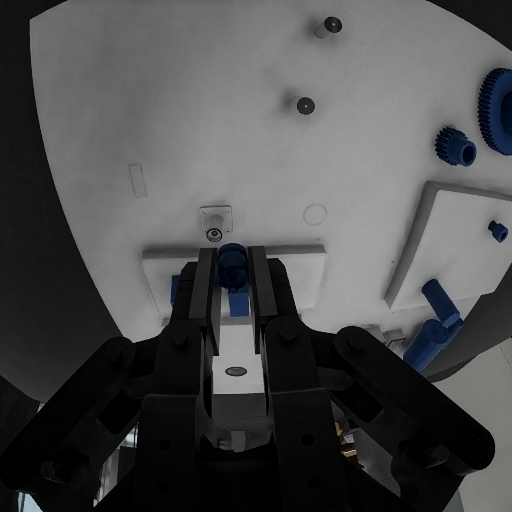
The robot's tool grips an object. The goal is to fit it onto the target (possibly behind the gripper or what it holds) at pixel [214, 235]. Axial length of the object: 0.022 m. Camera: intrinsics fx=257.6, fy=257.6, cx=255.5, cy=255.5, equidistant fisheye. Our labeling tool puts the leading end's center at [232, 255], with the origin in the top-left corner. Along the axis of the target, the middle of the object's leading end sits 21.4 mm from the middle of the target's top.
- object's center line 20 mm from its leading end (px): [232, 287]
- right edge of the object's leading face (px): [248, 256]
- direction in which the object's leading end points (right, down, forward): [-0.07, -0.60, 0.80]
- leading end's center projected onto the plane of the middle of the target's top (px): [233, 230]
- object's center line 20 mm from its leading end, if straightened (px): [231, 287]

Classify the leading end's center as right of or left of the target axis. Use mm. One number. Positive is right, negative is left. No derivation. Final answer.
+9.4

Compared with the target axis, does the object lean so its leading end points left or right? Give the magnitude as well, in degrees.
left, 0.8 degrees

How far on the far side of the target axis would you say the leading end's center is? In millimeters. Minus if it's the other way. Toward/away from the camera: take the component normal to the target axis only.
-4.2

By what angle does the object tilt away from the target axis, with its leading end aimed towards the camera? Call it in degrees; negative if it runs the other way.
-0.5
